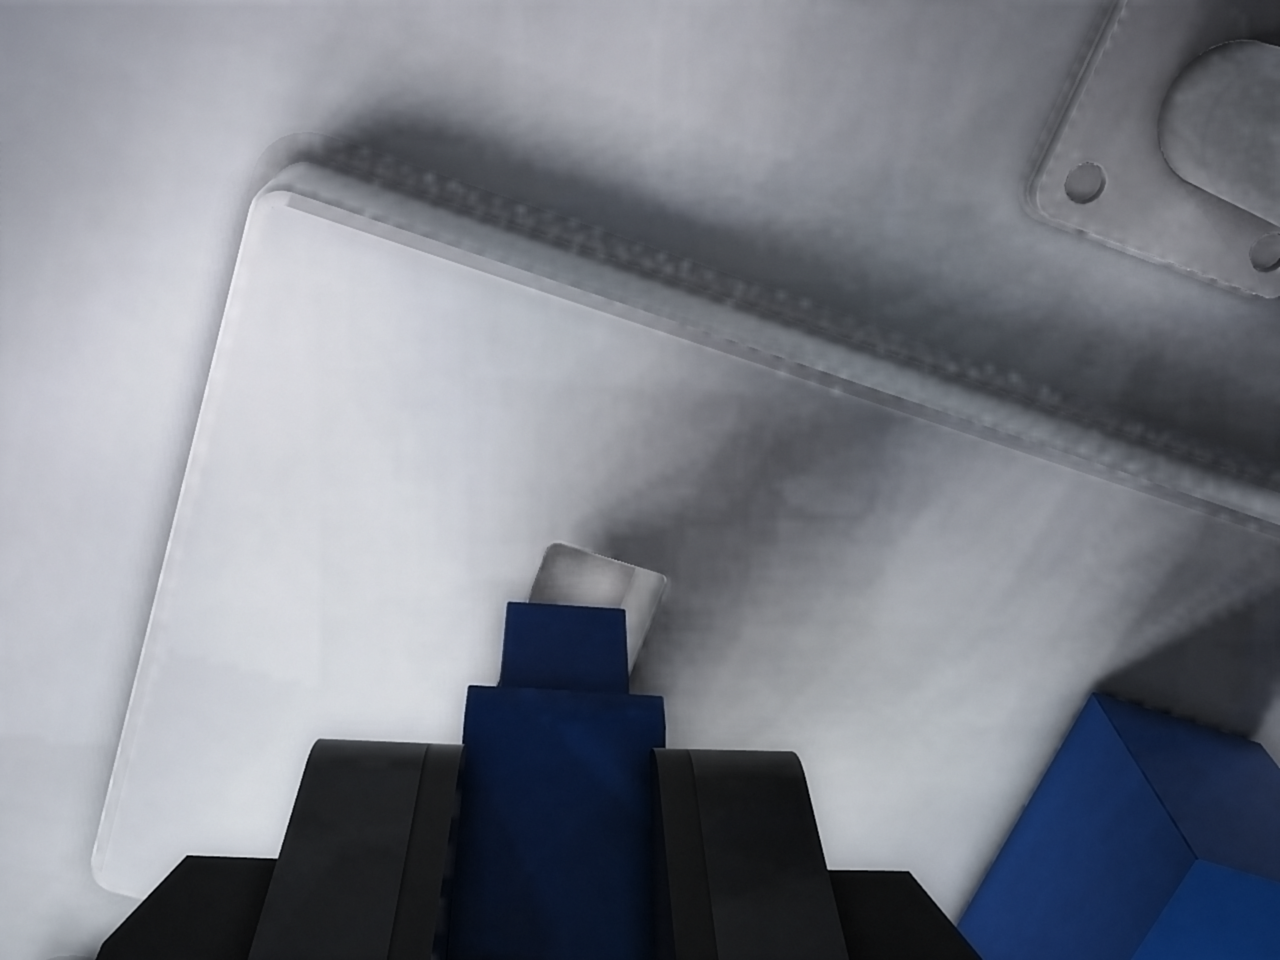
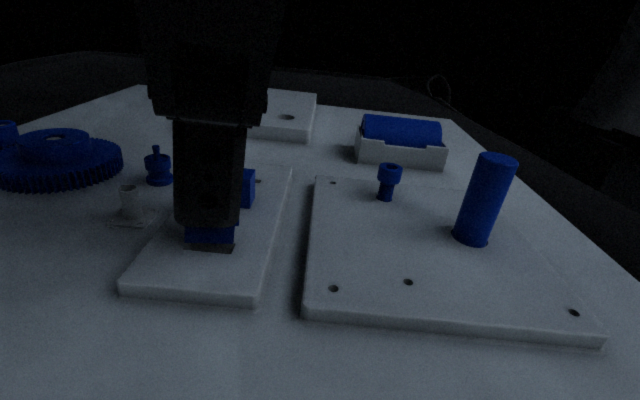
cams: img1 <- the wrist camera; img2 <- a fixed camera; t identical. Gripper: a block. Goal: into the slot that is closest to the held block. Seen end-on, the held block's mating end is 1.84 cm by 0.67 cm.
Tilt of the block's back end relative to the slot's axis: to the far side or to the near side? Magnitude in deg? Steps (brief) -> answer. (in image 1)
Leading end at (554, 732)
10 mm back along its center line: (551, 855)
If it were straight, that would be at (550, 842)
The difference has a component of 13.3 px to the far side
At about 15.15 px/mm, that's 13.3 / 15.15 = 0.9 mm
Its back end leans asin(0.9 / 10) = 5° that way, so its leading end points to the near side
So: Far side, 5 degrees

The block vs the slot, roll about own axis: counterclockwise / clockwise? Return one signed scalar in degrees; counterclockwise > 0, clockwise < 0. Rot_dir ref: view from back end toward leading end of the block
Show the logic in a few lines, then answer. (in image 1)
Across its leading end, its midline runs from (498, 729) to (610, 736)
Matched to the slot, that would run from (500, 719) to (608, 745)
So it's rolled about 13° counterclockwise
So: 13

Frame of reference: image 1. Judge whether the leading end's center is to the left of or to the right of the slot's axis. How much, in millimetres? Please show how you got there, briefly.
Leading end at (554, 732), slot at (557, 692)
Gap along the axis ≈ 3.9 mm
Pushed straight in, it lands at (556, 696)
Its miss has a component of 0.4 px left
Scale that way ≈ 16.08 px/mm
Offset = 0.4 / 16.08 = 0.0 mm
So: 0.0 mm

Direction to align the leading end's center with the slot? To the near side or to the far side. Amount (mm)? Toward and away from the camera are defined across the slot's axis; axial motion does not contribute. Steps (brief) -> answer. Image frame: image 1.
Image 1: leading end at (554, 732), slot at (557, 692)
Image 2: leading end at (209, 238), slot at (209, 246)
Let g be the gap along the axis, d the offset away from image 1's camera, and s the offset to the right in image 1
s ≈ 0.0 mm
In image 1 it looks 2.4 mm out along the axis: 0.54 g + 0.84 d = 2.4
In image 2 it looks 3.1 mm out along the axis: 0.81 g - 0.04 d + 0.59 s = 3.1
Solving: g = 3.8 mm, d = 0.4 mm
So: Near side, 0.4 mm
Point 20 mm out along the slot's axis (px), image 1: (548, 919)
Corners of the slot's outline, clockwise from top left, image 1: (544, 544), (663, 577), (568, 825), (457, 798)
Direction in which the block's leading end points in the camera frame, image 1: [-0.04, -0.49, 0.87]
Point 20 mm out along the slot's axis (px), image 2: (206, 203)
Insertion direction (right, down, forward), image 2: [-0.10, 0.87, 0.48]
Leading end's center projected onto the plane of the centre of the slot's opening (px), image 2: (210, 246)

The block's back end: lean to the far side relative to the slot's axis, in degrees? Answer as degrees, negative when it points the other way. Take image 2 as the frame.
0
